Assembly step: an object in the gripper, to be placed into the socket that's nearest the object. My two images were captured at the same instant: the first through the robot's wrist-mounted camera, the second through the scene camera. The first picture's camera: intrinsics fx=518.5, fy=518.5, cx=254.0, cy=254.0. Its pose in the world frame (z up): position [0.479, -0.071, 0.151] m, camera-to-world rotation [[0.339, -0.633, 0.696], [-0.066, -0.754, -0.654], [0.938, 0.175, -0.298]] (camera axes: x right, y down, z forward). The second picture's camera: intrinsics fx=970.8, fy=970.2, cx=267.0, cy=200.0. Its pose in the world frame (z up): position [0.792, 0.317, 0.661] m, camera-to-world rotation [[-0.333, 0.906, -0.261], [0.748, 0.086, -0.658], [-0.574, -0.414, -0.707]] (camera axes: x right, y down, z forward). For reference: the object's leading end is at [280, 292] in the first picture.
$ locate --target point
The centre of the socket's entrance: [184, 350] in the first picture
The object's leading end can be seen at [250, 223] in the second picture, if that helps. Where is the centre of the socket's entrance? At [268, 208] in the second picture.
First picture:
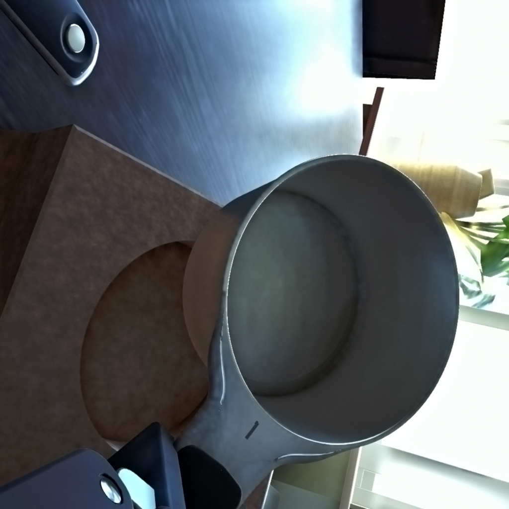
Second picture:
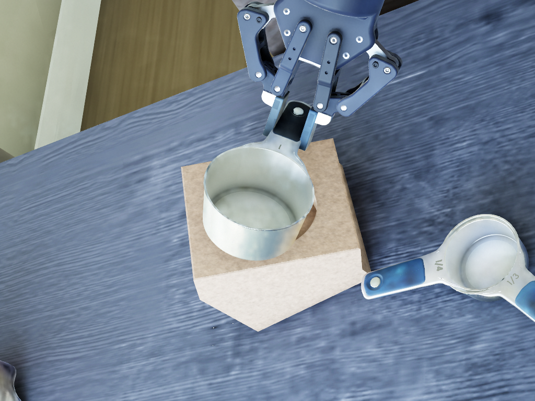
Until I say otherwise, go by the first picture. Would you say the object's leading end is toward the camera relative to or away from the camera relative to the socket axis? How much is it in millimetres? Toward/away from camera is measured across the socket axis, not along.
Away, 18 mm
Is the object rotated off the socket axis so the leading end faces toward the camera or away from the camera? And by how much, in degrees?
Away, 17.3°
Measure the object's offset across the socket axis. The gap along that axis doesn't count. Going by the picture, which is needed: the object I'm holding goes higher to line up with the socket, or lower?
lower
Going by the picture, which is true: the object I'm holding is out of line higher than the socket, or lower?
higher
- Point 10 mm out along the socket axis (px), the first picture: [201, 355]
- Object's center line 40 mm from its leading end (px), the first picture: [345, 299]
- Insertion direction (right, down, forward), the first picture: [-0.69, -0.07, 0.72]
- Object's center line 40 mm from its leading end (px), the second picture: [258, 190]
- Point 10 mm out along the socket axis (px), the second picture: [266, 201]
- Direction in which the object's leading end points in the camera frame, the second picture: [-0.17, 0.65, 0.74]
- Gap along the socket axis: 25 mm
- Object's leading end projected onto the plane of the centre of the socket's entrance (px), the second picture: [254, 240]
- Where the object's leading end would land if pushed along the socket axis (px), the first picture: [236, 284]
